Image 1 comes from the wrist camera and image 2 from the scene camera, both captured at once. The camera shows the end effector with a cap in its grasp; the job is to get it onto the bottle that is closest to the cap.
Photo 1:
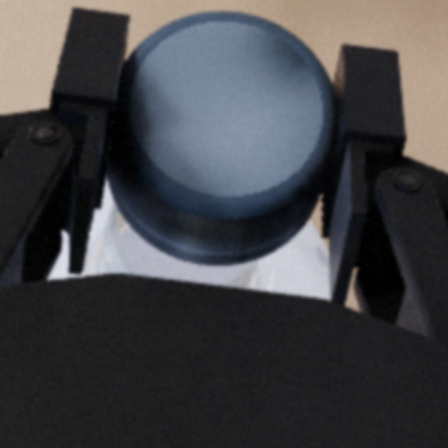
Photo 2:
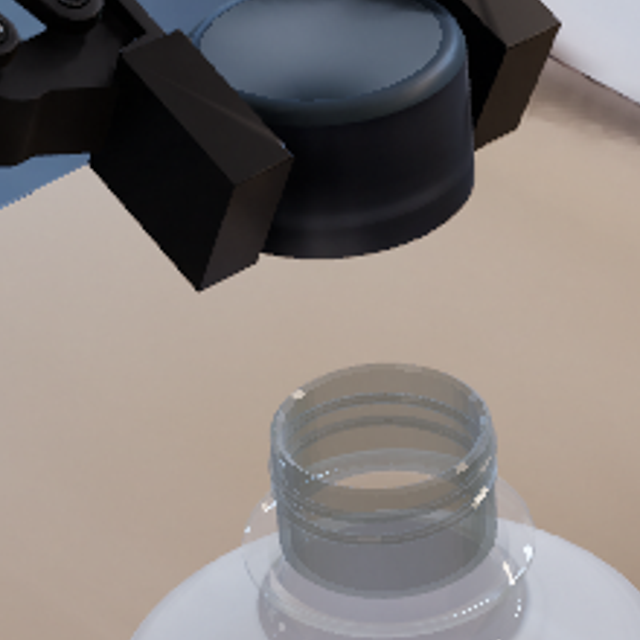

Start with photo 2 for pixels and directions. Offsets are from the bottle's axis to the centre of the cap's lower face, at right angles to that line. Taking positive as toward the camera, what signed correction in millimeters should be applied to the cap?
+2 mm

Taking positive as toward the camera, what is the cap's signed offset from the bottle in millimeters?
-2 mm

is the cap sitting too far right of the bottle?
no

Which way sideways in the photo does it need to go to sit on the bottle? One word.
right

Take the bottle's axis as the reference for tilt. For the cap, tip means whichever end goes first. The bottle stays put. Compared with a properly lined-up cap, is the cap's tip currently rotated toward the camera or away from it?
The tip is rotated 2° toward the camera.

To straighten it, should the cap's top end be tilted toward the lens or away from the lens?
Toward the lens, 2 degrees.
